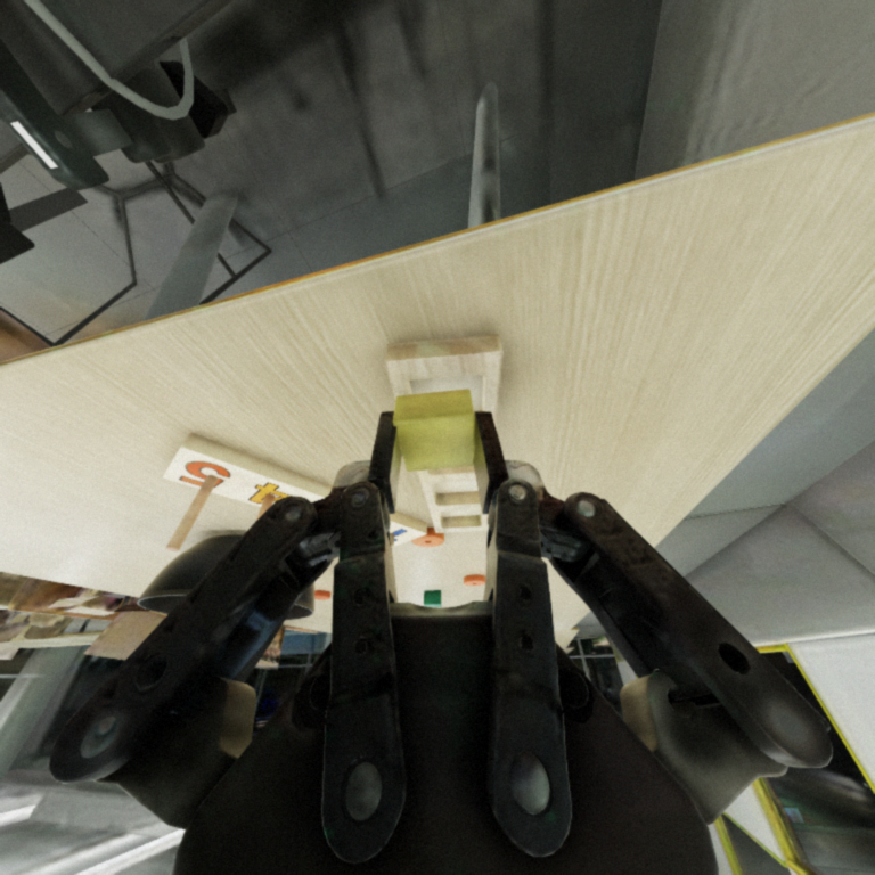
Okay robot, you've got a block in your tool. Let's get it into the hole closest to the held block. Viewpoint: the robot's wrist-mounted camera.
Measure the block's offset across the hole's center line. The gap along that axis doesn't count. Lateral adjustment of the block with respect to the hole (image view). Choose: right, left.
Right

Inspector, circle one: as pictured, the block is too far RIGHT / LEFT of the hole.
Left

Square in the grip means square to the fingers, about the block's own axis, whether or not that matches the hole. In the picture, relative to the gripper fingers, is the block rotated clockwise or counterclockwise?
It's rotated counterclockwise.

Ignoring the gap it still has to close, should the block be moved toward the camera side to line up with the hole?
No

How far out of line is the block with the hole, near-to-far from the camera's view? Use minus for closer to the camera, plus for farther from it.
-14.0 mm

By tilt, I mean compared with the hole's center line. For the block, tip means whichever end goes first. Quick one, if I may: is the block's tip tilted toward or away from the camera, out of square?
Away

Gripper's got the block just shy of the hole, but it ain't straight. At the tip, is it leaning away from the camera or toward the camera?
Away

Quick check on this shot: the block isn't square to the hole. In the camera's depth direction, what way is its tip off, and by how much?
Away from the camera, 7°
